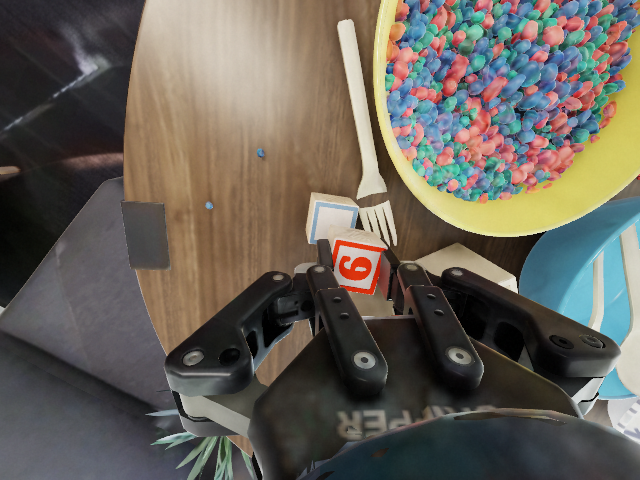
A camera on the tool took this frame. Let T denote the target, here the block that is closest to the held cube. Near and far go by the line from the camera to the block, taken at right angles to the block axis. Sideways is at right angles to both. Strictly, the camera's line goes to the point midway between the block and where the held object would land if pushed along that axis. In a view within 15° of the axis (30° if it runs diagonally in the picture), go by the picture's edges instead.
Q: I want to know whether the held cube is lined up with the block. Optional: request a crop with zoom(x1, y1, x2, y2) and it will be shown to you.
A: zoom(280, 190, 410, 320)
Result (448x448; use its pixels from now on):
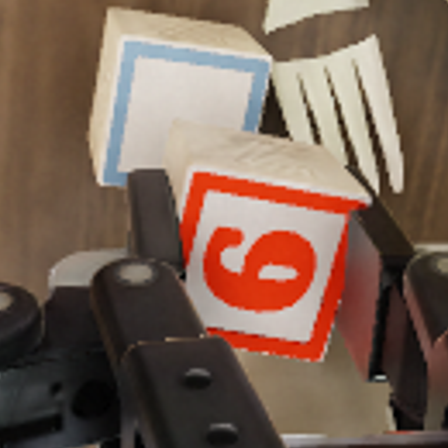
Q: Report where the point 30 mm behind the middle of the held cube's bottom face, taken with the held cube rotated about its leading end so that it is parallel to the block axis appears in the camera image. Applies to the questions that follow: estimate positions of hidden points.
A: (271, 275)
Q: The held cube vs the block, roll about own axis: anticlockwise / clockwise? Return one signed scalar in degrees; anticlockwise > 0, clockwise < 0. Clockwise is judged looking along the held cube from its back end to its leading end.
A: -3
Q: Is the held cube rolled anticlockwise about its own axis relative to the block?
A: no
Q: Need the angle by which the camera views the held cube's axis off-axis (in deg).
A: 22°
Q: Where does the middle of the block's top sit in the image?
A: (185, 123)
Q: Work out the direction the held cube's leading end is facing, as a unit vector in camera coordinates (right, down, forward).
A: [-0.06, -0.30, 0.95]
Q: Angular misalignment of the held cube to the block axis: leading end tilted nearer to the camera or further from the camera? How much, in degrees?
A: further, 4°
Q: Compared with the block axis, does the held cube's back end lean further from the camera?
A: no
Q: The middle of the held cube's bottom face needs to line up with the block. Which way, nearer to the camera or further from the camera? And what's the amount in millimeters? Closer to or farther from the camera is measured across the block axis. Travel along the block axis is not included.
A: nearer, 16.3 mm
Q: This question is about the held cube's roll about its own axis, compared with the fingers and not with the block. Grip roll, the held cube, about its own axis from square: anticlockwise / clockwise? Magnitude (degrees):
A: clockwise, 12°
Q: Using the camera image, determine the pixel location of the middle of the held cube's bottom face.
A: (231, 206)
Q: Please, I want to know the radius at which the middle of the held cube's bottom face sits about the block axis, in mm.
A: 16.3 mm
